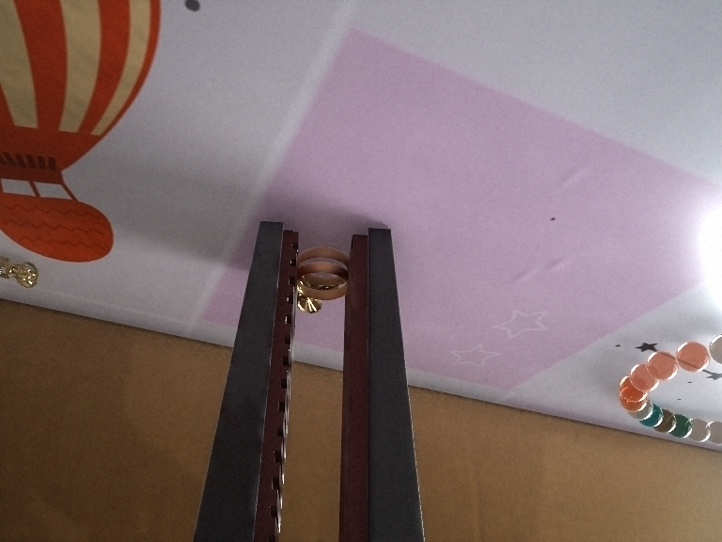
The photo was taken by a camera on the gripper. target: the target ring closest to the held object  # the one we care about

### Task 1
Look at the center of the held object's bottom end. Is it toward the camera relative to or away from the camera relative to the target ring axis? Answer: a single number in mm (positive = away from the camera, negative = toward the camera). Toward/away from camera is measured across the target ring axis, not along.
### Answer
0.3

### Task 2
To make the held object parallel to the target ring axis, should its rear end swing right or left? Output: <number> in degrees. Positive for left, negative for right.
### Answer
1

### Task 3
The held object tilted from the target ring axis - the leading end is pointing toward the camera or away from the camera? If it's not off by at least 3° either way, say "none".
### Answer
none

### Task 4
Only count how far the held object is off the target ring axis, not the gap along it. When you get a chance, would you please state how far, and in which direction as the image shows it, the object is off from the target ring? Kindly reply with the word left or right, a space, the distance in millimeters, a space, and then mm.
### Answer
left 0.8 mm

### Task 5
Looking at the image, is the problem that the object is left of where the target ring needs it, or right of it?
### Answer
It's left of it.
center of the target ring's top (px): (325, 272)
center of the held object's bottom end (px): (321, 277)
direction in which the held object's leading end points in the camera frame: [0.01, -0.84, 0.54]
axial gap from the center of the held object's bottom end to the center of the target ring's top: 1.2 mm
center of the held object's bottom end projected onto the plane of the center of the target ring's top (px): (321, 272)
